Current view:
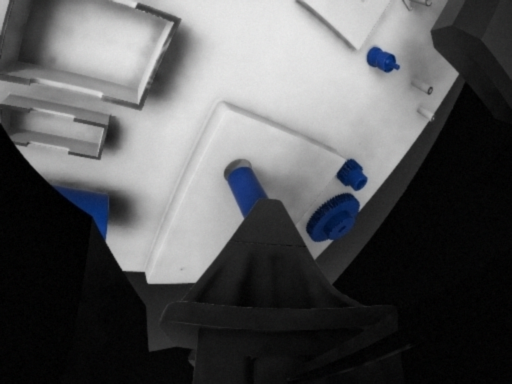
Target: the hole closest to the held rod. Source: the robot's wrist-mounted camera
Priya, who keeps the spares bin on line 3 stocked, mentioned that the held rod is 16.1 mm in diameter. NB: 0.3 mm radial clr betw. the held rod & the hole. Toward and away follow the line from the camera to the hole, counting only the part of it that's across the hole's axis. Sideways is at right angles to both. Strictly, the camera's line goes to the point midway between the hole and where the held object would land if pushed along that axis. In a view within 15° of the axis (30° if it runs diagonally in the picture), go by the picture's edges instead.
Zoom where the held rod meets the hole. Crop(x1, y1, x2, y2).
crop(180, 130, 280, 230)
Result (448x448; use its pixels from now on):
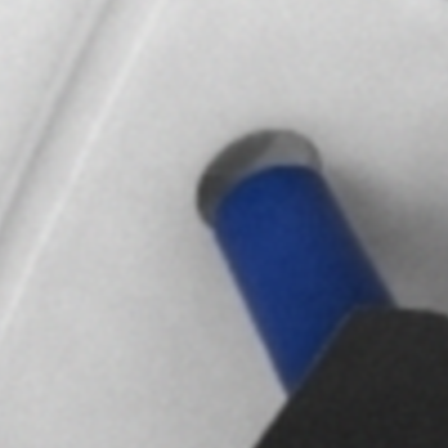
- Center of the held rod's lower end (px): [272, 212]
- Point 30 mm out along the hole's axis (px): [358, 349]
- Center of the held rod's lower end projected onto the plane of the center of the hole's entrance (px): [265, 201]

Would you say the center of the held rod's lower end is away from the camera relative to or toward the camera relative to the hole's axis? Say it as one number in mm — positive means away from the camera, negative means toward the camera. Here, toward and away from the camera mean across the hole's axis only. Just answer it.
2.8

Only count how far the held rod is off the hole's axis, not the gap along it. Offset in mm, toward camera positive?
-2.8 mm

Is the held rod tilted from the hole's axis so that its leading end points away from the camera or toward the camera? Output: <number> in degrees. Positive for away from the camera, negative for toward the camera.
-0.7
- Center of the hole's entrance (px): [260, 185]
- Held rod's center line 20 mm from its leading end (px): [329, 323]
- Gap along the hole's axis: 2.3 mm
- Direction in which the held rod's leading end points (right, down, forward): [-0.37, -0.68, 0.64]
